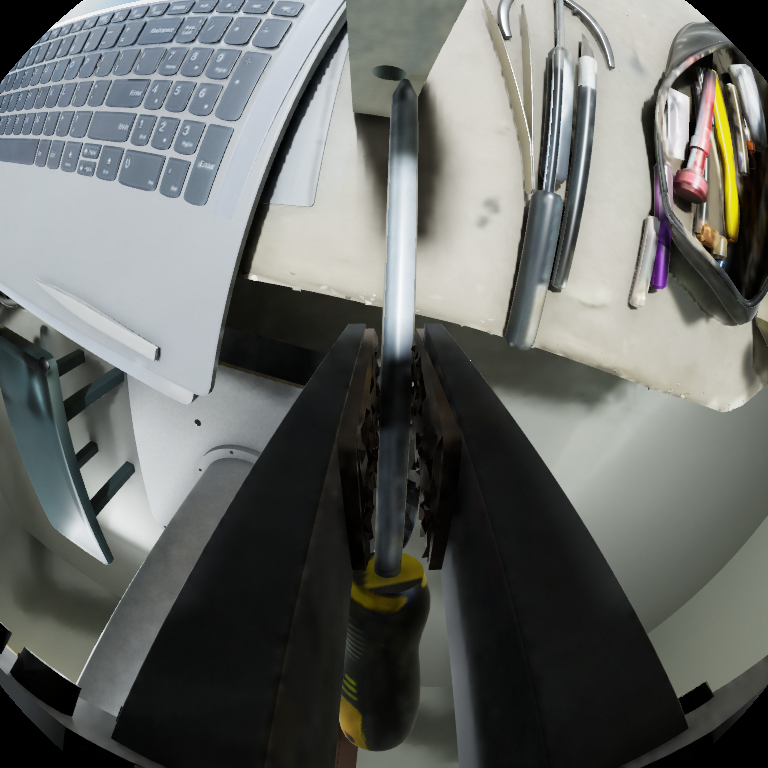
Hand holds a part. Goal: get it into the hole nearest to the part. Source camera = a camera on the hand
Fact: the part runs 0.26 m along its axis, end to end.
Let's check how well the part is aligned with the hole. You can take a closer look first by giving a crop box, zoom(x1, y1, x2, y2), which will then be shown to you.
zoom(360, 50, 460, 150)
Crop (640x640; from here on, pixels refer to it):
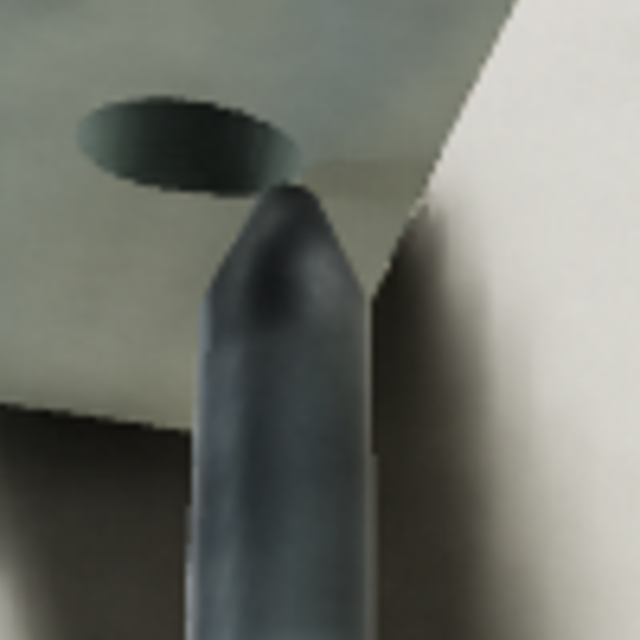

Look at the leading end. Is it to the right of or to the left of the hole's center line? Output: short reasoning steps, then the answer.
Leading end at (287, 189), hole at (189, 149)
Gap along the axis ≈ 0.9 mm
Pushed straight in, it lands at (290, 175)
Its miss has a component of 104.6 px to the right
Scale that way ≈ 21.36 px/mm
Offset = 104.6 / 21.36 = 4.9 mm
Answer: Right

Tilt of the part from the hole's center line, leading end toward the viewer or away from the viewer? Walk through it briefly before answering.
If it were straight, the part would be seen about 63° from end-on
It's seen about 44° from end-on
Its back end leans 63 - 44 = 19° toward the viewer, so its leading end points away from the viewer
Answer: Away

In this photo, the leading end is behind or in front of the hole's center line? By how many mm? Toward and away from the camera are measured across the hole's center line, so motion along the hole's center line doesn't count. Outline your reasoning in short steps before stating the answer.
Leading end at (287, 189), hole at (189, 149)
Gap along the axis ≈ 0.9 mm
Pushed straight in, it lands at (290, 175)
Its miss has a component of 8.2 px away from the viewer
Scale that way ≈ 8.47 px/mm
Offset = 8.2 / 8.47 = 1.0 mm
Answer: Behind, 1.0 mm

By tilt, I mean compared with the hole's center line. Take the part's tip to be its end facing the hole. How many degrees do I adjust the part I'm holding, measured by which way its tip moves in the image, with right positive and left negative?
6°

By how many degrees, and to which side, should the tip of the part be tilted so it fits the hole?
6° to the right
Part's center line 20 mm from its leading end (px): (281, 483)
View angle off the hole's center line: 63 deg
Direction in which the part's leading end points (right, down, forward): [0.04, -0.99, -0.11]
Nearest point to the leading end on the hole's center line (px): (185, 164)
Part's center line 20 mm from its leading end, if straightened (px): (217, 539)
